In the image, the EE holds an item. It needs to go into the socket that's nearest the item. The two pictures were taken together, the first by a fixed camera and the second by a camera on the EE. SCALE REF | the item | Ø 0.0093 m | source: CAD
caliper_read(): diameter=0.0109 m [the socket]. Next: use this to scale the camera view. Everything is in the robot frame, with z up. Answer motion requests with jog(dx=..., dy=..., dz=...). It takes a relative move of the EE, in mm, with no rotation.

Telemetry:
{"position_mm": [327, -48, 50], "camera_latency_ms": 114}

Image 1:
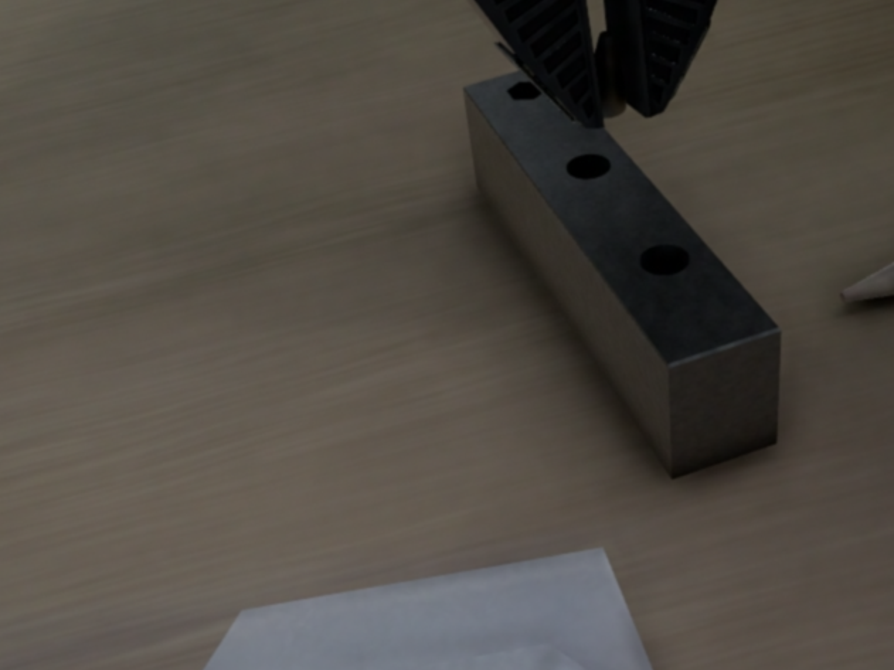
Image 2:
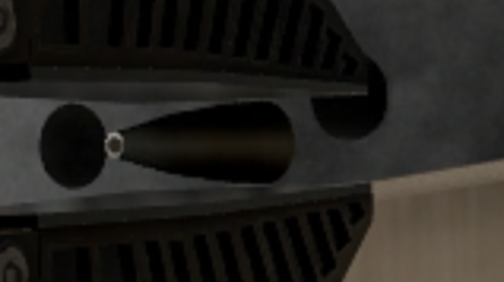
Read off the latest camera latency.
114 ms
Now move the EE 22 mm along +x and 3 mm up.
jog(dx=22, dy=0, dz=3)
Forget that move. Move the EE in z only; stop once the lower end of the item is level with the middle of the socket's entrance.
jog(dx=0, dy=0, dz=-15)
